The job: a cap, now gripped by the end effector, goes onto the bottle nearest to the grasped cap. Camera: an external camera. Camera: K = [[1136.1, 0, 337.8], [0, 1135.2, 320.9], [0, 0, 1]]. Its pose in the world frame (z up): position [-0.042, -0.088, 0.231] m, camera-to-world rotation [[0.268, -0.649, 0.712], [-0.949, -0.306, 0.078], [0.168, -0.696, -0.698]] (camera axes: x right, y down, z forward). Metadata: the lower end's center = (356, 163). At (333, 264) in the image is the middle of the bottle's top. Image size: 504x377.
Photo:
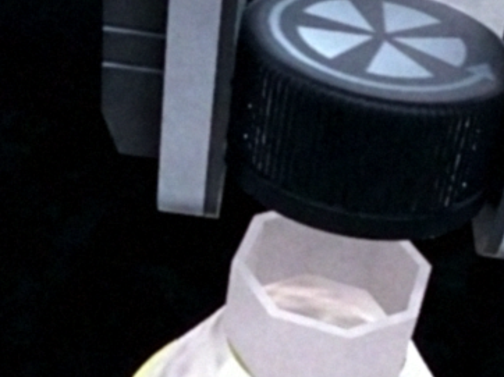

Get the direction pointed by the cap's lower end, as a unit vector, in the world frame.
[-0.10, -0.03, -0.99]

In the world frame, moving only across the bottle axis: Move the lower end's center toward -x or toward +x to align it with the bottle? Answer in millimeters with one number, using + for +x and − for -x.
+0.2

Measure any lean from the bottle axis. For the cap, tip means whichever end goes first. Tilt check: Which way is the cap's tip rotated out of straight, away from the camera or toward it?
The tip is rotated 6° toward the camera.

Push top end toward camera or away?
toward

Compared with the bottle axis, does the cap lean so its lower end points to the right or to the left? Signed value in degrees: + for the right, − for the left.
+1

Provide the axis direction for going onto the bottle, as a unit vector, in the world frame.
[0.00, 0.00, -1.00]
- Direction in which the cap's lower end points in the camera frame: [-0.17, 0.77, 0.62]
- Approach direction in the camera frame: [-0.17, 0.70, 0.70]
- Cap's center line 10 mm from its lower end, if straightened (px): (372, 91)
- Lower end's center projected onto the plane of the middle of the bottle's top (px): (333, 265)
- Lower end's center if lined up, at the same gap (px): (356, 162)
